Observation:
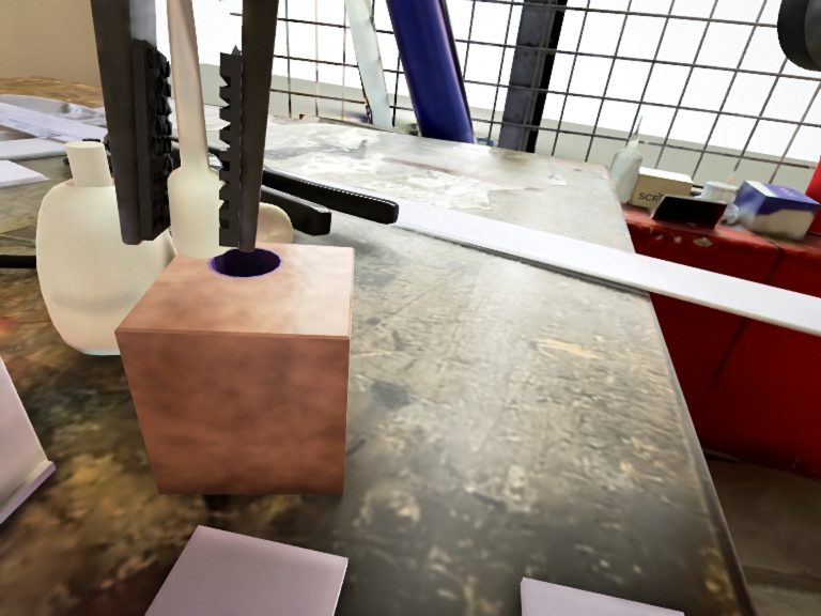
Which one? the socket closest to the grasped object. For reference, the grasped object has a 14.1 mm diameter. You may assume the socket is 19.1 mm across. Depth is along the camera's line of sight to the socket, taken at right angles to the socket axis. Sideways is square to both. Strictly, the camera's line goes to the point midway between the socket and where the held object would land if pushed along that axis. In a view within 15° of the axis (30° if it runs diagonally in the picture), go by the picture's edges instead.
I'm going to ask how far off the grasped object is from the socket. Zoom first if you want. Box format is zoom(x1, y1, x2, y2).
zoom(20, 0, 490, 470)
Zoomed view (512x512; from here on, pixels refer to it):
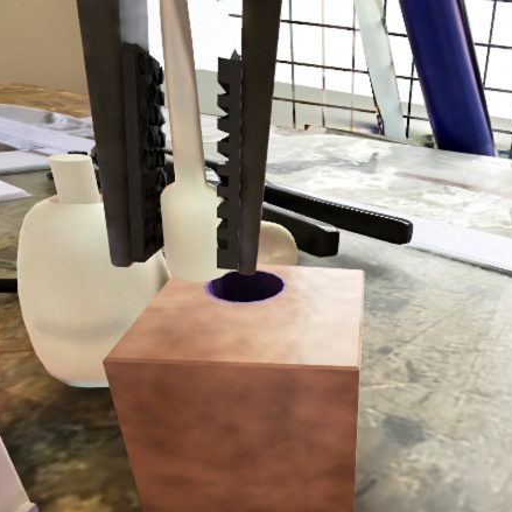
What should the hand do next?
Tilt the grasped object's rear end 2 deg left and 15 deg away from the camera, pivoting on its leading end. Shift the grasped object 10.3 mm right and 9.5 mm away from the camera. Then guide it straight in.
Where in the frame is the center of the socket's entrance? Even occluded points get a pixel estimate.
(246, 285)
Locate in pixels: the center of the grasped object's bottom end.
(199, 262)
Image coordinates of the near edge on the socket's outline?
(249, 302)
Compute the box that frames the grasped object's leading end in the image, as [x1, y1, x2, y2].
[165, 243, 232, 281]
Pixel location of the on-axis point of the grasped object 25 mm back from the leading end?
(190, 162)
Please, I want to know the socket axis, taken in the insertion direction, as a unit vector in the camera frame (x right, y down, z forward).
[-0.10, 0.85, 0.51]
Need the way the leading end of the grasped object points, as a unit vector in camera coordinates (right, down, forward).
[-0.23, 0.70, 0.68]
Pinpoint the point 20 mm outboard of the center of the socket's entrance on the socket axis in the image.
(240, 212)
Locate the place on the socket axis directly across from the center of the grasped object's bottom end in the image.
(243, 245)
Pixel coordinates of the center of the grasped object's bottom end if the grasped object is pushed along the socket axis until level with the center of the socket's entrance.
(205, 305)
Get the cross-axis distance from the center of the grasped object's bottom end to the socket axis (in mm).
14.0
